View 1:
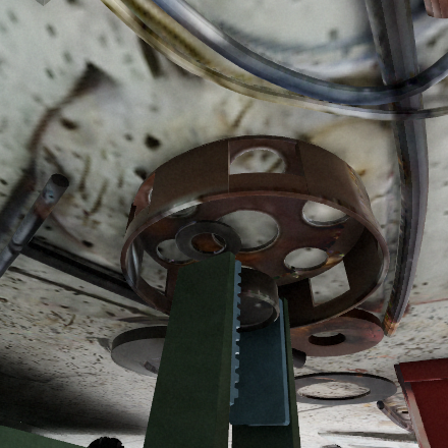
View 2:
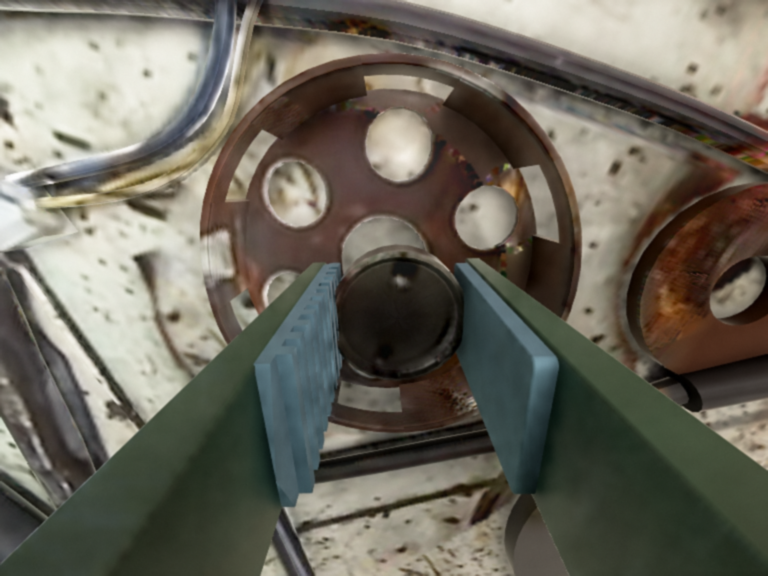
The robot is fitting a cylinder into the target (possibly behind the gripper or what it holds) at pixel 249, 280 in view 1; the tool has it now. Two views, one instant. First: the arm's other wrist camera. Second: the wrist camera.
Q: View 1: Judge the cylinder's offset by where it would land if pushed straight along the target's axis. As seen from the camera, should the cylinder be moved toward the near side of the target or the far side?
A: near
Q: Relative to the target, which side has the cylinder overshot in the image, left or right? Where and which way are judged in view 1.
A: Left
